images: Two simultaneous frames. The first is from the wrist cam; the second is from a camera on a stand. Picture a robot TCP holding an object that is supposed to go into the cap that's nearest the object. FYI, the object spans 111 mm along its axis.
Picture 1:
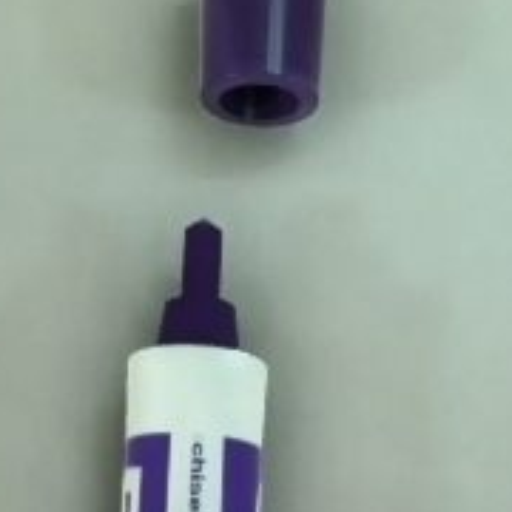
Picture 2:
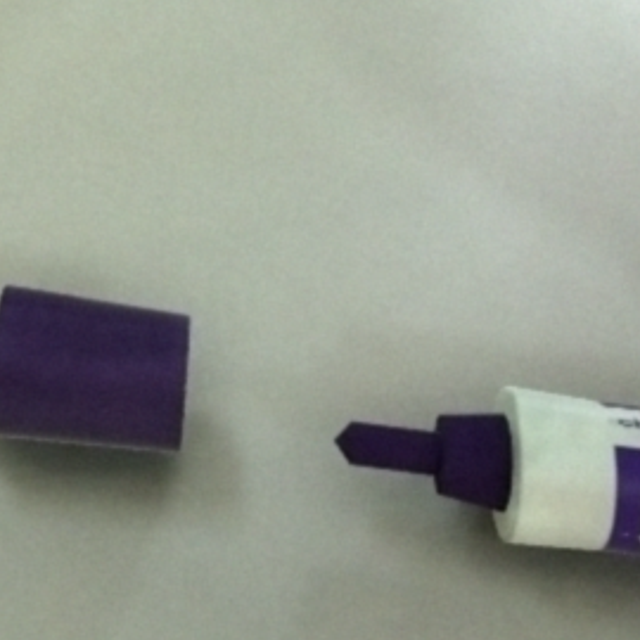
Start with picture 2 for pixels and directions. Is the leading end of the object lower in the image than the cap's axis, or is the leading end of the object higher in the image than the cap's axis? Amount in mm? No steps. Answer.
lower, 4.3 mm
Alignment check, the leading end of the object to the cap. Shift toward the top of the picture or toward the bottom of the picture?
up
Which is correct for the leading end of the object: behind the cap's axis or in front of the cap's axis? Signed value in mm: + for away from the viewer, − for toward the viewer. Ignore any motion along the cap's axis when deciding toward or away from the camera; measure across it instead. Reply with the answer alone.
-5.0
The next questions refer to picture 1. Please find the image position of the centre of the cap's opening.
[259, 102]
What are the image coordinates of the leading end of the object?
[204, 216]
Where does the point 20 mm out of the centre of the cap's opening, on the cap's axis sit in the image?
[253, 240]
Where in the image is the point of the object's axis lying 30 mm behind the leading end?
[193, 454]
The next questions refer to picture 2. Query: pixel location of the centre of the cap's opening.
[186, 383]
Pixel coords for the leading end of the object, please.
[332, 440]
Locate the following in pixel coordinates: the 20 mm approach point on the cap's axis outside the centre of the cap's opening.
[353, 405]
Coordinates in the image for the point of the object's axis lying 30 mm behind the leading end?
[604, 475]
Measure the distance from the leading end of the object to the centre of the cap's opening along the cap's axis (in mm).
17.3 mm
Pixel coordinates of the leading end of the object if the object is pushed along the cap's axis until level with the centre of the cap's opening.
[184, 420]
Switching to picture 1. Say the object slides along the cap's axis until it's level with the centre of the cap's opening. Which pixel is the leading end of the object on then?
[211, 97]
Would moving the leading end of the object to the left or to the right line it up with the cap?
right
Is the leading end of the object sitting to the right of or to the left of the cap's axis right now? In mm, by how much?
left, 6.5 mm
